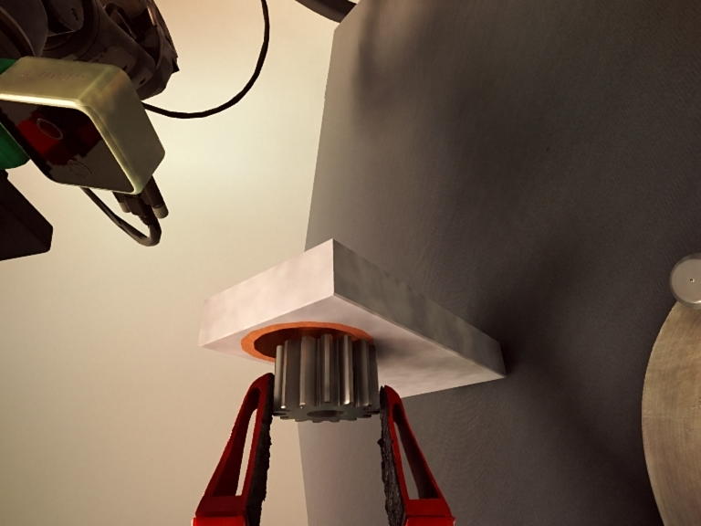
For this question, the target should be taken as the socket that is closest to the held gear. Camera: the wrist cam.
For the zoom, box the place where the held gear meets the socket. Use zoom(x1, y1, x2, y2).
zoom(160, 230, 430, 500)
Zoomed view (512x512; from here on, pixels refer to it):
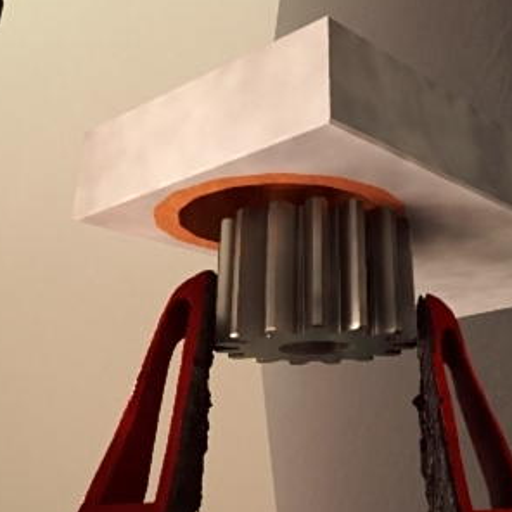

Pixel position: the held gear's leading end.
(315, 228)

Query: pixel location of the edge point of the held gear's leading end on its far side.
(314, 256)

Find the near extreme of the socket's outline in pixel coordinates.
(279, 182)

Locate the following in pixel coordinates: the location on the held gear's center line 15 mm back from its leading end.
(315, 297)

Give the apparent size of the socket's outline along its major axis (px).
204

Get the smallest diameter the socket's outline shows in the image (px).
66

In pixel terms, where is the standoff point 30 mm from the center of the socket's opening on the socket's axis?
(280, 367)

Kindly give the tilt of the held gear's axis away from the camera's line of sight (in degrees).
72

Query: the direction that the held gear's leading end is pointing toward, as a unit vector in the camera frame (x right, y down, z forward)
[-0.03, -0.87, 0.50]

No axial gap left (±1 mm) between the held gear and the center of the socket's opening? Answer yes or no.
yes

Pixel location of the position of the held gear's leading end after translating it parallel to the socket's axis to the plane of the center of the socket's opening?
(315, 227)

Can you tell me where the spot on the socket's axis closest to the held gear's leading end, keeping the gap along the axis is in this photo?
(281, 221)

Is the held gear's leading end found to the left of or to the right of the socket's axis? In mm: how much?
7.4 mm right

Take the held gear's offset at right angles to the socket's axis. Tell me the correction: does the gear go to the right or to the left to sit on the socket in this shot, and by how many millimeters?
To the left, 7.4 millimeters

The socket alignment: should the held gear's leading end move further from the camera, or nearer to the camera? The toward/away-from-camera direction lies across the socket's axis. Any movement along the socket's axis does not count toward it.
nearer

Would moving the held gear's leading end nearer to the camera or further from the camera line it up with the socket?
nearer

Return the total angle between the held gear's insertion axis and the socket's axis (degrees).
1
